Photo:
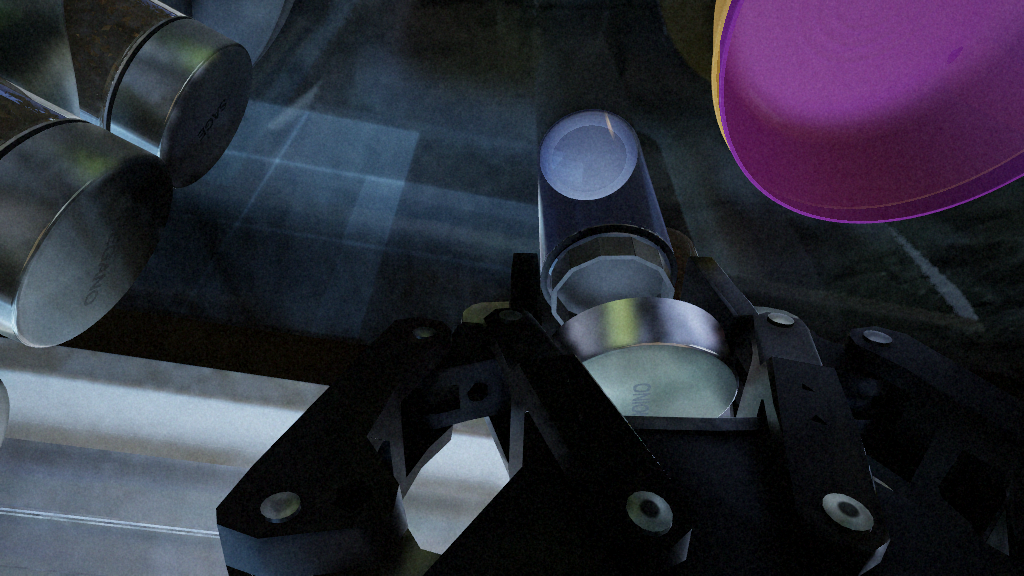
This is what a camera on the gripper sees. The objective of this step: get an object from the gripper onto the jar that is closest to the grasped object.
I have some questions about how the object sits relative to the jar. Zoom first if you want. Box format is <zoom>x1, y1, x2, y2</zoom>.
<zoom>350, 0, 810, 460</zoom>
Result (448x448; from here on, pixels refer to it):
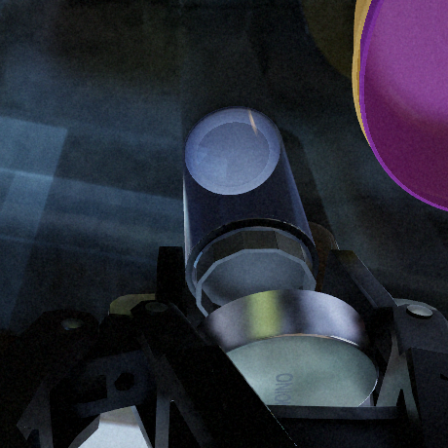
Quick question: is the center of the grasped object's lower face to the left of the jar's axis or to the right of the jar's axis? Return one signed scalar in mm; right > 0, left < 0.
3.1
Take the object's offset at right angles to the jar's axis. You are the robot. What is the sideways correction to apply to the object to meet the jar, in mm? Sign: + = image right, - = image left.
-3.1 mm
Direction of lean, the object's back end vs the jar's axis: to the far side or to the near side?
far side
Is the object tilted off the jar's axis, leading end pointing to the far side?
no
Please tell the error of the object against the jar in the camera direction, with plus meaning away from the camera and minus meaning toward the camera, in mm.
-14.7 mm
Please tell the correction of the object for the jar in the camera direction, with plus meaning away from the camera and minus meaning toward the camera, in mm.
+14.7 mm
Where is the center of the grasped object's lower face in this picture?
(275, 346)
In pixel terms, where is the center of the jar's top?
(255, 294)
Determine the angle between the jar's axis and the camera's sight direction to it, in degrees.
44.7°
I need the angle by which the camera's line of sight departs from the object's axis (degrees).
55.3°
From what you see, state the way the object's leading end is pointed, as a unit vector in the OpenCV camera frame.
[0.00, -0.74, 0.68]
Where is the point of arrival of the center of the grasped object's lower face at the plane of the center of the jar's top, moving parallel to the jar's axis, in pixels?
(259, 257)
